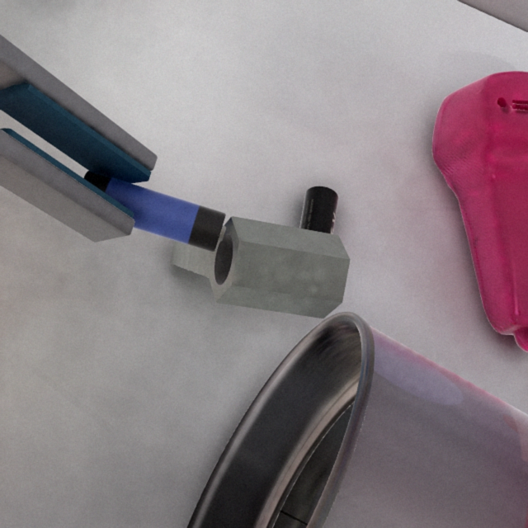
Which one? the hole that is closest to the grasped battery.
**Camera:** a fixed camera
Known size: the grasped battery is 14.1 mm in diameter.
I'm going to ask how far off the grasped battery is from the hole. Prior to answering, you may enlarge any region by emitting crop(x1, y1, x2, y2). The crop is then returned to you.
crop(50, 140, 270, 360)
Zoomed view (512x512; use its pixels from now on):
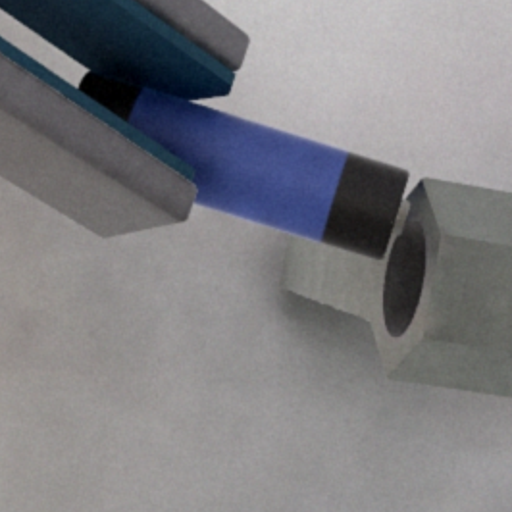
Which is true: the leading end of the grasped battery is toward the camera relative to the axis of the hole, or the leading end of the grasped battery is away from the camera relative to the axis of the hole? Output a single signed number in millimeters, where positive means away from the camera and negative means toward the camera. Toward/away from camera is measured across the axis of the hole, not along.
-0.7
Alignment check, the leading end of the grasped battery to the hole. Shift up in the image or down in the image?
down
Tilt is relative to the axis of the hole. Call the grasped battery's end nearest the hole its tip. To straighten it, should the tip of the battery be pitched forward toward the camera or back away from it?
The tip should be pitched back away from the camera.
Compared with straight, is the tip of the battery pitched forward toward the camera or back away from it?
The tip is pitched forward toward the camera.
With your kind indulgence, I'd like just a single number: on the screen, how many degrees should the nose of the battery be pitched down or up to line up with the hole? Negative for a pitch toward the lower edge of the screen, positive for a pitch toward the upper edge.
+8°
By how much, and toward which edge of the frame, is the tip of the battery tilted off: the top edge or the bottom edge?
8° toward the bottom edge
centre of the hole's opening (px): (404, 277)
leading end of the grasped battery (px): (405, 219)
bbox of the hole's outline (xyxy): [383, 218, 425, 337]
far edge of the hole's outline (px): (385, 274)
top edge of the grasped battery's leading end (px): (419, 175)
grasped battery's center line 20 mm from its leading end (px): (274, 178)
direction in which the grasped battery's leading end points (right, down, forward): [0.95, 0.30, 0.04]
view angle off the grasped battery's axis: 90°
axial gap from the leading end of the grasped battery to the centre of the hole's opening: 1.5 mm
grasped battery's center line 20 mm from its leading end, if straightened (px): (275, 196)
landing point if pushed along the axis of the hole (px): (415, 220)
